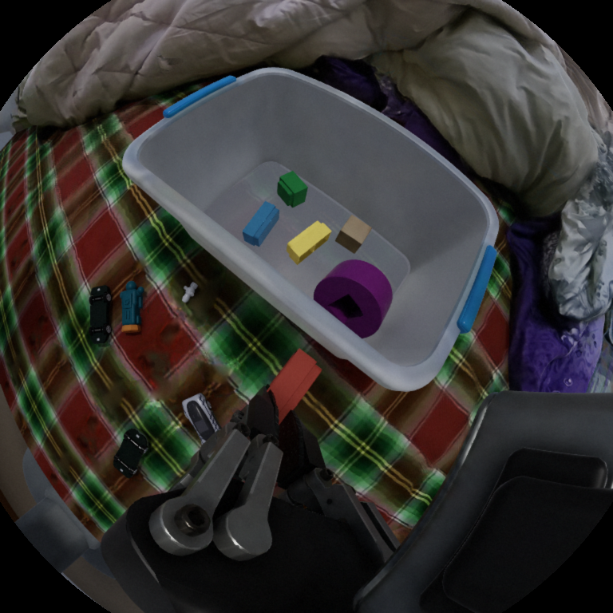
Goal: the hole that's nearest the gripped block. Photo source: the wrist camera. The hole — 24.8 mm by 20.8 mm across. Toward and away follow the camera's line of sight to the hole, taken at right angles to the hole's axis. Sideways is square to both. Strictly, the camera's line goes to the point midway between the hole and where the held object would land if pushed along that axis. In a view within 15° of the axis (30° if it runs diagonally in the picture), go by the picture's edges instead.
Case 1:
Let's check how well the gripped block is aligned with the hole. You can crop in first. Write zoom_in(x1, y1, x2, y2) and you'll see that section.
zoom_in(180, 230, 380, 430)
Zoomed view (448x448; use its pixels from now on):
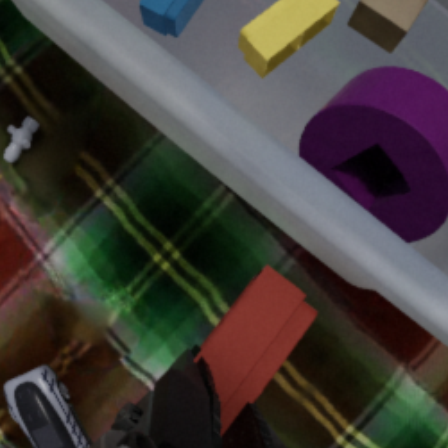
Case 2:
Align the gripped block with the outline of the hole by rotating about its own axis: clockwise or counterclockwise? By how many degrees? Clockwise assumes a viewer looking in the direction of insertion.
Clockwise, 15°
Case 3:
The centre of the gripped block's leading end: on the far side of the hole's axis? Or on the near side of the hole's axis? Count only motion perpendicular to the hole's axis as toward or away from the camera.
Near side
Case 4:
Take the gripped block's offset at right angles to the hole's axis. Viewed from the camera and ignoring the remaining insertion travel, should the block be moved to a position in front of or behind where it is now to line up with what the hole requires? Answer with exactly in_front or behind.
behind
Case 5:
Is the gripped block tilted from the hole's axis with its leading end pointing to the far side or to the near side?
Near side
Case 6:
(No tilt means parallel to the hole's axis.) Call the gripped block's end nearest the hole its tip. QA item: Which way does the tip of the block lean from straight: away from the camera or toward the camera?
The tip leans 19° toward the camera.
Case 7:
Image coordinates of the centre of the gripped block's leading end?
[286, 291]
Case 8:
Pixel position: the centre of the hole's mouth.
[371, 178]
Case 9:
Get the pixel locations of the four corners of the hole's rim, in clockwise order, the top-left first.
[330, 168], [377, 142], [414, 189], [365, 211]
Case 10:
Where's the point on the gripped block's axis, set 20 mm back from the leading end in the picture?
[243, 348]
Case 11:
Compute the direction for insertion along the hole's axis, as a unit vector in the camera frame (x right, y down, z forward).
[0.52, -0.55, 0.65]
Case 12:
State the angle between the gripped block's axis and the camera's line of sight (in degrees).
77°
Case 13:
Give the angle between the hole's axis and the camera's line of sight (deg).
44°
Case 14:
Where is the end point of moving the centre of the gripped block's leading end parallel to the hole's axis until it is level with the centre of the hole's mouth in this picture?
[376, 172]
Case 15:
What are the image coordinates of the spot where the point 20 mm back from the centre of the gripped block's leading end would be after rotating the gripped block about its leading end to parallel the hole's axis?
[246, 342]
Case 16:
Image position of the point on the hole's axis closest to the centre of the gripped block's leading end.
[282, 297]
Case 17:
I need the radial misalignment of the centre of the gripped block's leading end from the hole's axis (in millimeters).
4 mm
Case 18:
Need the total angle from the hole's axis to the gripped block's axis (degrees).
19°
